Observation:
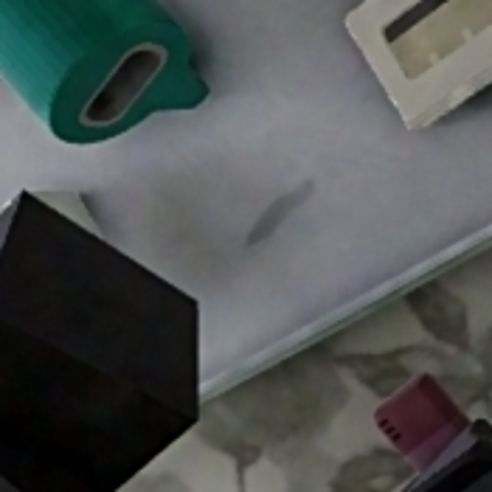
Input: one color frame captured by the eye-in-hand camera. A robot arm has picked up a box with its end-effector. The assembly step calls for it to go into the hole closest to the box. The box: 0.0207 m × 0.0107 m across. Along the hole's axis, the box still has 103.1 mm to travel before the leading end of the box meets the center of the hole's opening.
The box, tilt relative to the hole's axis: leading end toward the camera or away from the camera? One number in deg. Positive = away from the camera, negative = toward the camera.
-5
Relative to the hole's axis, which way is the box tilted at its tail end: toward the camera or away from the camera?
away
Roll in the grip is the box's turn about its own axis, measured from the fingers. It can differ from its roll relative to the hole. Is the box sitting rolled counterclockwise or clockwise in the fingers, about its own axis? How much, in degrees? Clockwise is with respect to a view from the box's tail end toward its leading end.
counterclockwise, 1 degree
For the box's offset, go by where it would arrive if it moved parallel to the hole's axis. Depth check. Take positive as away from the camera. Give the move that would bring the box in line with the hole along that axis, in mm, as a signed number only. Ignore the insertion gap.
-11.3
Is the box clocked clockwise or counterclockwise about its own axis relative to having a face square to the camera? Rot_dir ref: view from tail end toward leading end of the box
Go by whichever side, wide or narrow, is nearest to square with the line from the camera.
counterclockwise
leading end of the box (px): (396, 392)
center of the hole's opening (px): (124, 86)
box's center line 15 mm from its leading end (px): (433, 433)
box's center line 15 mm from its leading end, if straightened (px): (434, 433)
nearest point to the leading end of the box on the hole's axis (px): (398, 392)
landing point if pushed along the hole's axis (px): (138, 103)
